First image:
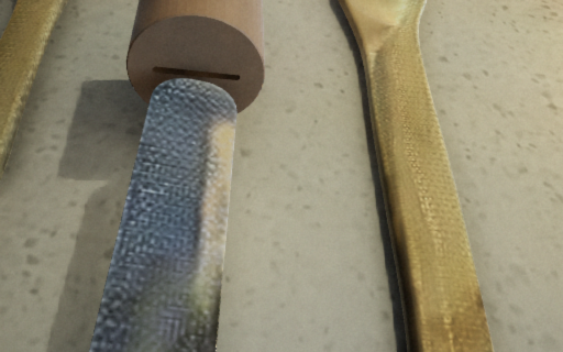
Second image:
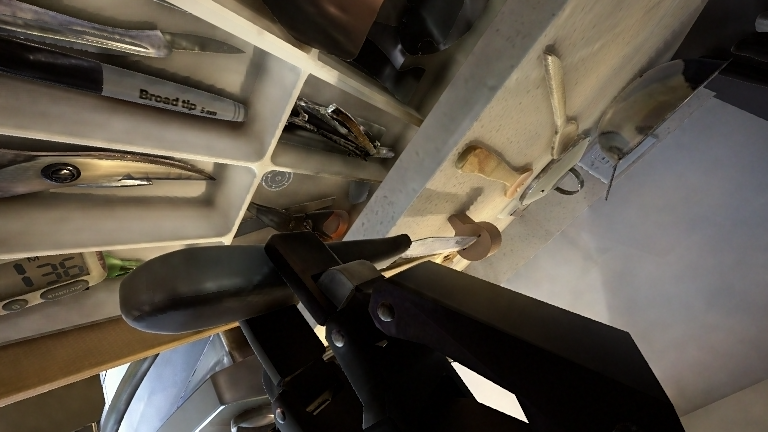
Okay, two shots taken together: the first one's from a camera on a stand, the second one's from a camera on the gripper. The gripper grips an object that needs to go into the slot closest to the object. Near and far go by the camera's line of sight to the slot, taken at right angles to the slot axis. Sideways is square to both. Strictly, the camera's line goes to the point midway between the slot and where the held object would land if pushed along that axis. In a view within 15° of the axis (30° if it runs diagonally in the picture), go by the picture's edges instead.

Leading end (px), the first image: [196, 80]
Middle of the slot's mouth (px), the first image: [196, 73]
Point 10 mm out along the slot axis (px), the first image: [194, 94]
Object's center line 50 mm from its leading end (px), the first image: [181, 211]
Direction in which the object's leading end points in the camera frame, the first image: [-0.01, -0.78, 0.62]
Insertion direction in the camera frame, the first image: [-0.04, -0.76, 0.65]
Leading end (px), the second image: [470, 242]
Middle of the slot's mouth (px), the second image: [471, 242]
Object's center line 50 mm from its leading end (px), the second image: [452, 246]
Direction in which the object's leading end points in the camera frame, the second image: [0.60, 0.01, 0.80]
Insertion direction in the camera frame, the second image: [0.59, -0.03, 0.81]
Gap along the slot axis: 3.3 mm
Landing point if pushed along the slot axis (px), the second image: [471, 242]
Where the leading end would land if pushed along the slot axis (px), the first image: [197, 74]
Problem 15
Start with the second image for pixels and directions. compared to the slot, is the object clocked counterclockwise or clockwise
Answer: clockwise
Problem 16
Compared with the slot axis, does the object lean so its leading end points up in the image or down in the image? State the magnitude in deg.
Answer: Down, 3 degrees
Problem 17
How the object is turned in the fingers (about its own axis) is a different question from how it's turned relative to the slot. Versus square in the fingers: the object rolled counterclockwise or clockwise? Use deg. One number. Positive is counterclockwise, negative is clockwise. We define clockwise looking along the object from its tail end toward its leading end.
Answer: -13
